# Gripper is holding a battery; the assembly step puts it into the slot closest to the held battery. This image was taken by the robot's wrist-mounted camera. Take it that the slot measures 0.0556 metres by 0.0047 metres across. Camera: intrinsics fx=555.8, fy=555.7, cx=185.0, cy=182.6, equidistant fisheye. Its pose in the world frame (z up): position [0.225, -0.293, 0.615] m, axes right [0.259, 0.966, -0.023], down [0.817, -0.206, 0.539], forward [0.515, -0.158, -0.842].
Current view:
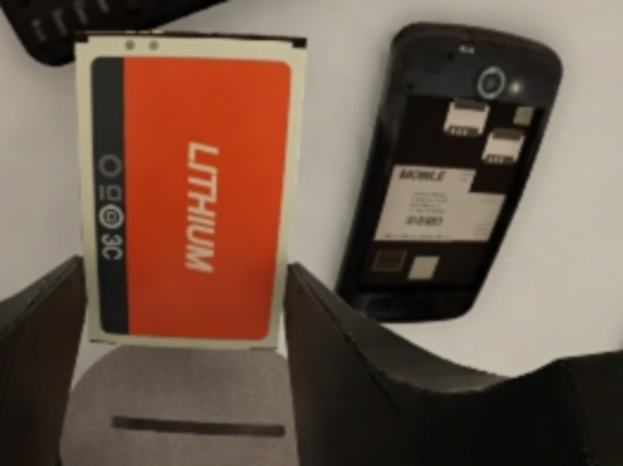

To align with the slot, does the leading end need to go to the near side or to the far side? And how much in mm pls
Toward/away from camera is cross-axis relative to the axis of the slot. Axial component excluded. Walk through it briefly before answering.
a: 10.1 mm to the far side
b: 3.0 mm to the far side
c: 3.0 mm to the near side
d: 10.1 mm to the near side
Leading end at (182, 343), slot at (198, 428)
Gap along the axis ≈ 29.6 mm
Pushed straight in, it lands at (179, 401)
Its miss has a component of 25.4 px to the far side
Scale that way ≈ 2.52 px/mm
Offset = 25.4 / 2.52 = 10.1 mm
Answer: d
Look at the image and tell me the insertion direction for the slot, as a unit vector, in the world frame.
[0.95, -0.30, 0.00]
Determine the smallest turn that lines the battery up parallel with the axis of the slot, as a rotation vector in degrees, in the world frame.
[4, 12, -1]
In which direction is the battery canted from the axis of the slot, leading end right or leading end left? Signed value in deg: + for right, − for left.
2
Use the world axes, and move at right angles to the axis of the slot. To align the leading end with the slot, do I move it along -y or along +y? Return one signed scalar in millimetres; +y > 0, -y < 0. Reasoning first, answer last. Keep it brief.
Move right ≈ 6.8 mm, along [0.30, 0.95, 0.05]
Move to the far side ≈ -10.1 mm, along [0.01, 0.05, -1.00]
y: 6.8 × 0.95 + -10.1 × 0.05 = 6.0 mm
Answer: 6.0
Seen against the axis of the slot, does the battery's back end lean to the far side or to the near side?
far side
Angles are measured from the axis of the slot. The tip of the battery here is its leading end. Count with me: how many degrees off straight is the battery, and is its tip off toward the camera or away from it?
13 degrees, toward the camera.
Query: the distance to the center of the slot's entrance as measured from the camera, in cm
18.1 cm
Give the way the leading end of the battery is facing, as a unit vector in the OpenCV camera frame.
[-0.02, 0.94, 0.34]
